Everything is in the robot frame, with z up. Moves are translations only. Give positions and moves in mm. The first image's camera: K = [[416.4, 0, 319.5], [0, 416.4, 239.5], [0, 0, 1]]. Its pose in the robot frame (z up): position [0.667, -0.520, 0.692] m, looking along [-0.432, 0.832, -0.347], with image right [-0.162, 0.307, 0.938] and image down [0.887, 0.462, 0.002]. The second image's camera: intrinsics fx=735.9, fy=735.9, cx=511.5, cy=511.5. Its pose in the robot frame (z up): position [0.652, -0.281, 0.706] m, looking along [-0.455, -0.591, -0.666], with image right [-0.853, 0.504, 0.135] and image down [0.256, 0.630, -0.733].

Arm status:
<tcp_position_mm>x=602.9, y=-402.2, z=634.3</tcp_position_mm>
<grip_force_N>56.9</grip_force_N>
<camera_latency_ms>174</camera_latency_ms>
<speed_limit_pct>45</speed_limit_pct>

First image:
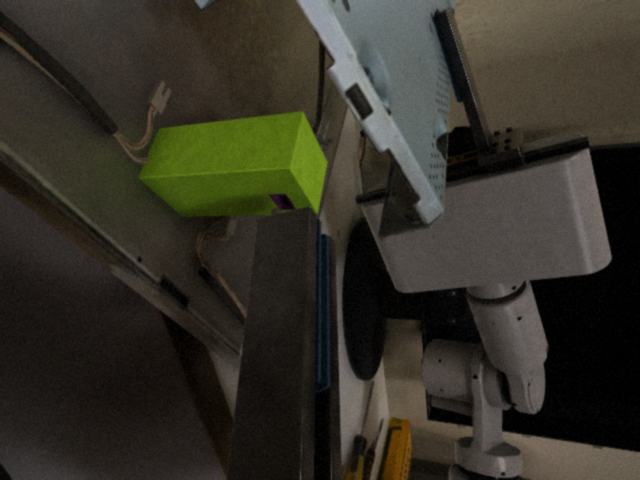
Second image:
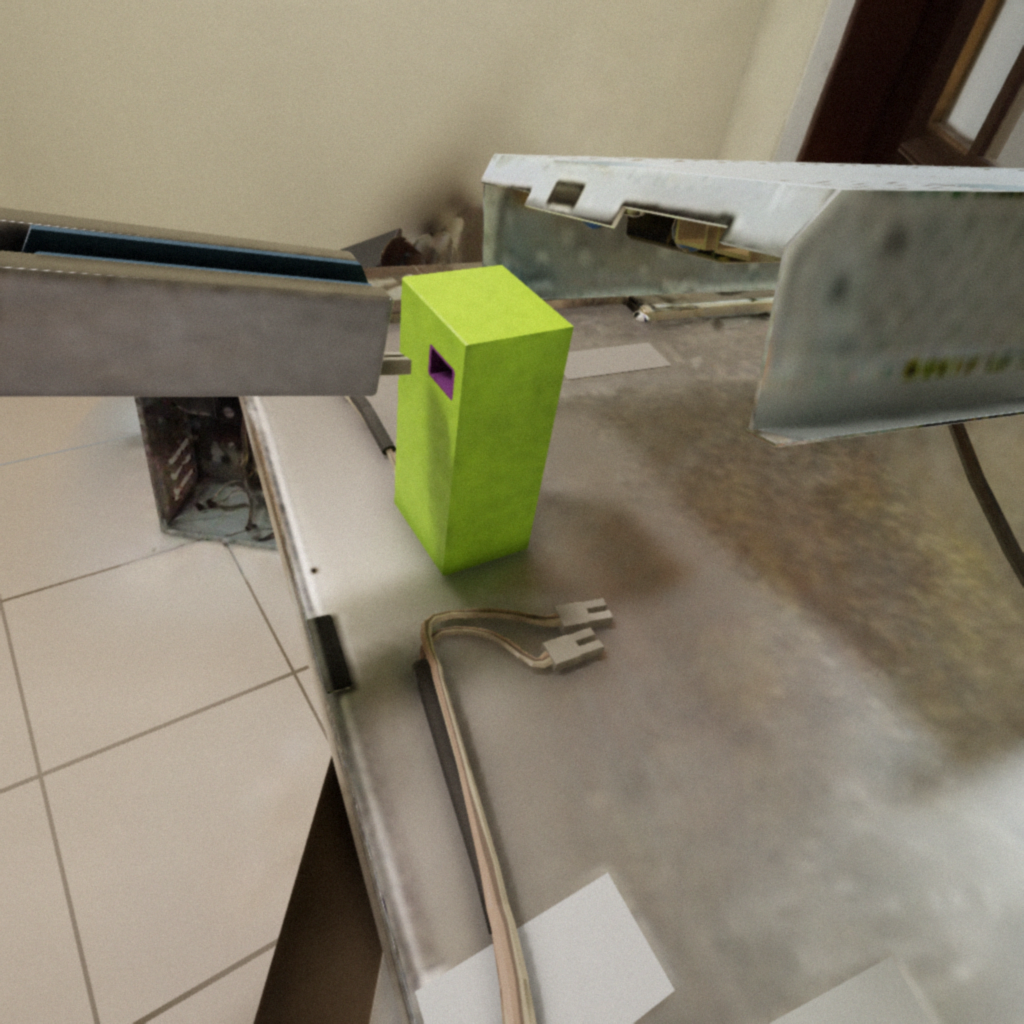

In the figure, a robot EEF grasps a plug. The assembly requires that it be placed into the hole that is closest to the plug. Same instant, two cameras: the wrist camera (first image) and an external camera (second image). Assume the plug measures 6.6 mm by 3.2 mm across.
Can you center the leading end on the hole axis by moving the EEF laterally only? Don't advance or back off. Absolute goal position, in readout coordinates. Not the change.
x=602.9, y=-399.1, z=632.7
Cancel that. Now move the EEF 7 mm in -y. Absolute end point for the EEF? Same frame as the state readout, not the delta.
x=602.9, y=-409.2, z=634.3
